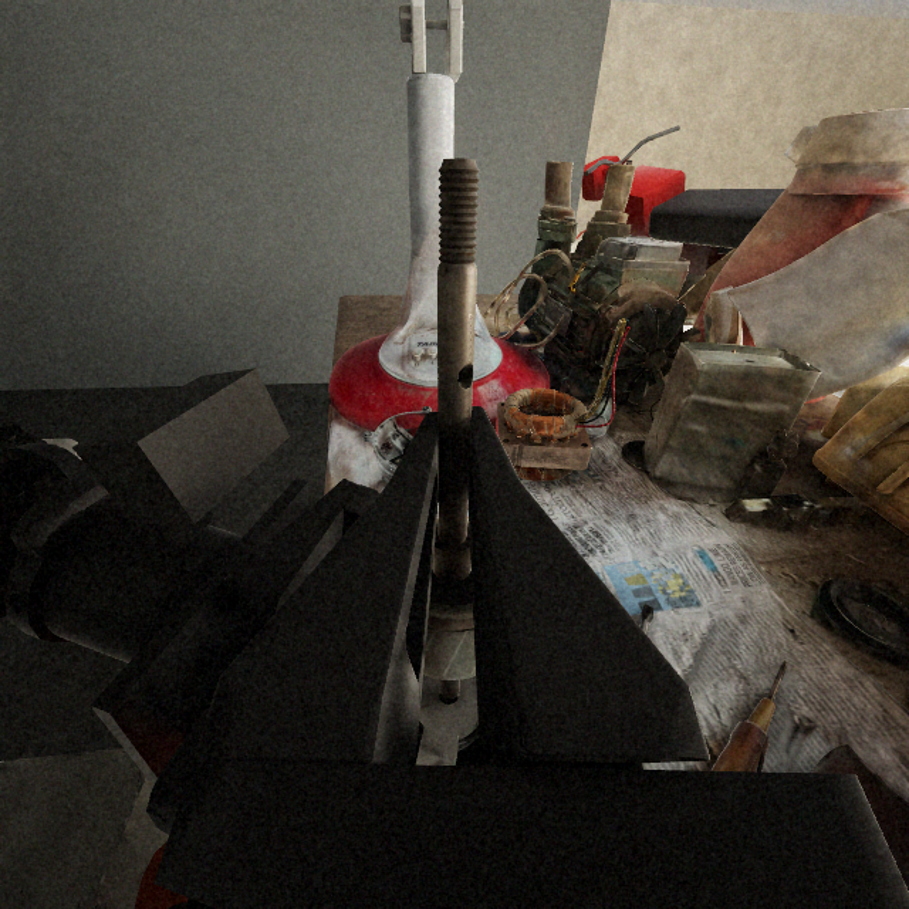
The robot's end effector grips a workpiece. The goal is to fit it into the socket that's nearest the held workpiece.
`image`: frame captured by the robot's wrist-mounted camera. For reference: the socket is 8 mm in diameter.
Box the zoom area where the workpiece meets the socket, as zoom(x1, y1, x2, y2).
zoom(360, 590, 510, 740)
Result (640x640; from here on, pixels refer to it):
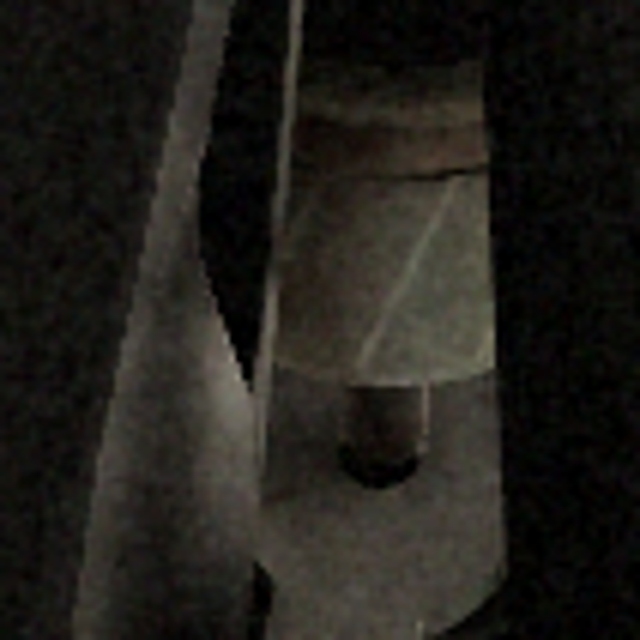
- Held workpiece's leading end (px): (384, 423)
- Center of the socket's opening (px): (380, 441)
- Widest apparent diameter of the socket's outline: 91 px
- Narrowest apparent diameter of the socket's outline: 86 px
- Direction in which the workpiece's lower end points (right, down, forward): [-0.02, 0.87, 0.50]
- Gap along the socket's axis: 4.5 mm
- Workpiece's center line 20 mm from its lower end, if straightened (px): (387, 305)
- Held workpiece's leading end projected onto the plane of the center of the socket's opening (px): (383, 448)
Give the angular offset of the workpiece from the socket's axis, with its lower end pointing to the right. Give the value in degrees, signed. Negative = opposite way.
0.2
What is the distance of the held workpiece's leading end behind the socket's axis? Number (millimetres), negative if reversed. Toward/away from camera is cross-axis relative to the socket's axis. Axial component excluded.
-0.6
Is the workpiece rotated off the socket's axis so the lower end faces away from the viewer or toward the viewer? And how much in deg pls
Toward, 4.5°
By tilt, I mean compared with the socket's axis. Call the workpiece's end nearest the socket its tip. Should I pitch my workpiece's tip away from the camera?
Yes.
